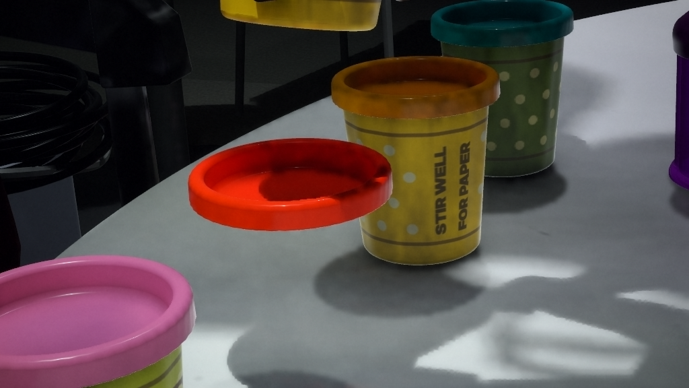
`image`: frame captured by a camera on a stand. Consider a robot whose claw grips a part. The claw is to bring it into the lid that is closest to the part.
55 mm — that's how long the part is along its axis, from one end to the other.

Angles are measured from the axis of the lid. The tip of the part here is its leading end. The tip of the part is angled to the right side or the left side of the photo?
It is angled to the left side.
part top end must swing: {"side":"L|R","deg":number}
{"side":"L","deg":9}
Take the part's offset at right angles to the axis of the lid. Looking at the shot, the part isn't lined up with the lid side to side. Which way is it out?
Right
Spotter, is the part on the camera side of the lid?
Yes
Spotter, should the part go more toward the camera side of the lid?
No
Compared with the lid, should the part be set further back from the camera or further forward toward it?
Further back
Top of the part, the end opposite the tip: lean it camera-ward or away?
Camera-ward
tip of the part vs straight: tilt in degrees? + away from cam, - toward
-10°
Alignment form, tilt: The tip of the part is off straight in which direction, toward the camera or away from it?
The tip is off straight by 10° toward the camera.
